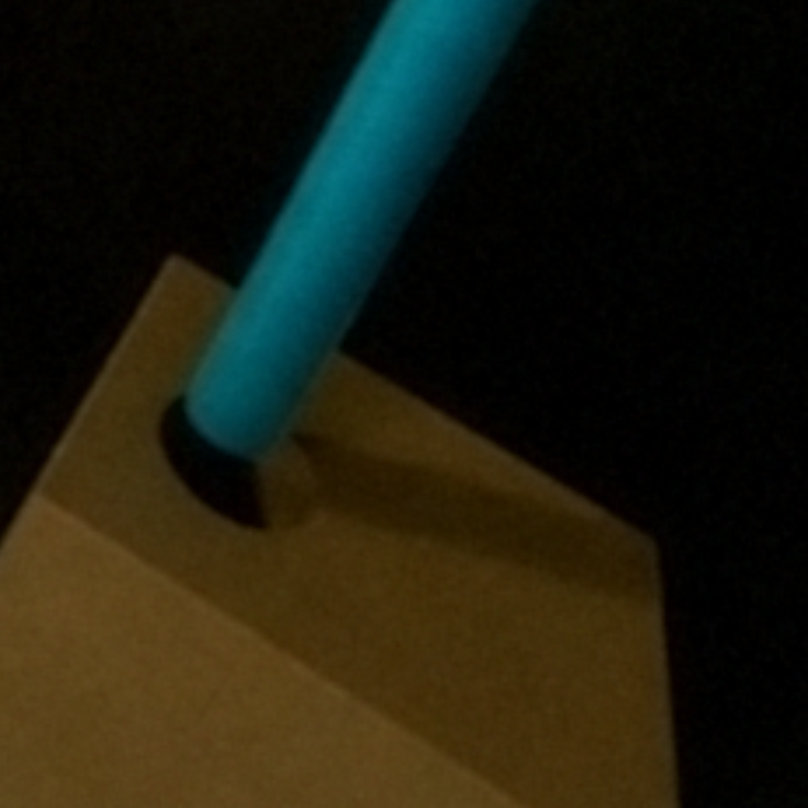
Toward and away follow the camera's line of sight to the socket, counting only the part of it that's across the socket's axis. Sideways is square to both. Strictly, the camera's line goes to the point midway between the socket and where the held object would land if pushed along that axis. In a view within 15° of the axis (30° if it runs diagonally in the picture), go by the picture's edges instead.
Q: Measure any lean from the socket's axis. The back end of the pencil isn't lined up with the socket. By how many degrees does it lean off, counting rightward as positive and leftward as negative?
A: -3°
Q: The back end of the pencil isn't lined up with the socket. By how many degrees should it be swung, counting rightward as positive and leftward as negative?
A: +3°
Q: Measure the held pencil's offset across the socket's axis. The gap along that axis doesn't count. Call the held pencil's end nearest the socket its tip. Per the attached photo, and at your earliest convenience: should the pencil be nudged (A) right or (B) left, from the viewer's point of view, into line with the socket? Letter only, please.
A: A
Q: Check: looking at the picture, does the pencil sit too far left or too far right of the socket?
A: Too far left
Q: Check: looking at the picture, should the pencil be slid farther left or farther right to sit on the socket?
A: Farther right
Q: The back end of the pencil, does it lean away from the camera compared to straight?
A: Yes
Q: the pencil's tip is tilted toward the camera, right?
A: yes
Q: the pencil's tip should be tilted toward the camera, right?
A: no
